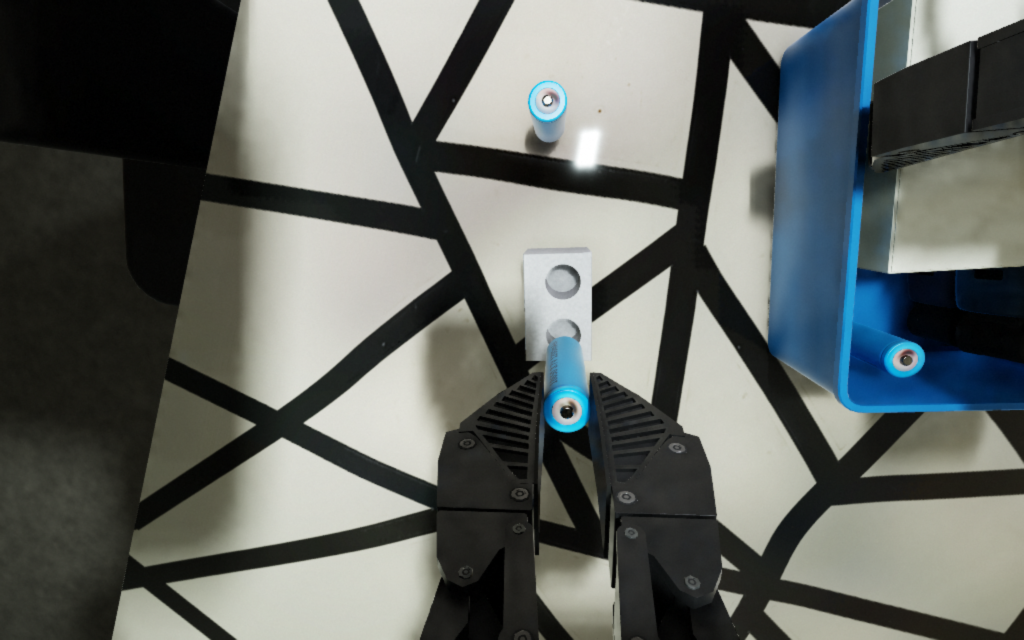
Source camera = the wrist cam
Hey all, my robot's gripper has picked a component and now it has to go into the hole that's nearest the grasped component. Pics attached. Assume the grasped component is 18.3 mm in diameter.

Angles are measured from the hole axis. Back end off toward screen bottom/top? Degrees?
Toward screen bottom, 3°
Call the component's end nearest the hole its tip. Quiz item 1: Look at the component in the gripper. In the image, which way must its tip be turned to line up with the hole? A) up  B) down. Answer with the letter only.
B
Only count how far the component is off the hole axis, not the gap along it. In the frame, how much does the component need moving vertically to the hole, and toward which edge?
2.8 mm, toward the top edge
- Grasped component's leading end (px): [564, 353]
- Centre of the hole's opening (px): [563, 335]
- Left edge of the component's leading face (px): [546, 352]
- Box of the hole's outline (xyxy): [546, 318, 580, 352]
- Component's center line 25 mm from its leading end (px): [565, 371]
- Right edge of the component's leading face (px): [582, 353]
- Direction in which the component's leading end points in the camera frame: [0.09, -0.27, 0.96]
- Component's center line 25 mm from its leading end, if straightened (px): [565, 367]
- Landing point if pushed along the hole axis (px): [563, 340]
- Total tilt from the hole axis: 3°
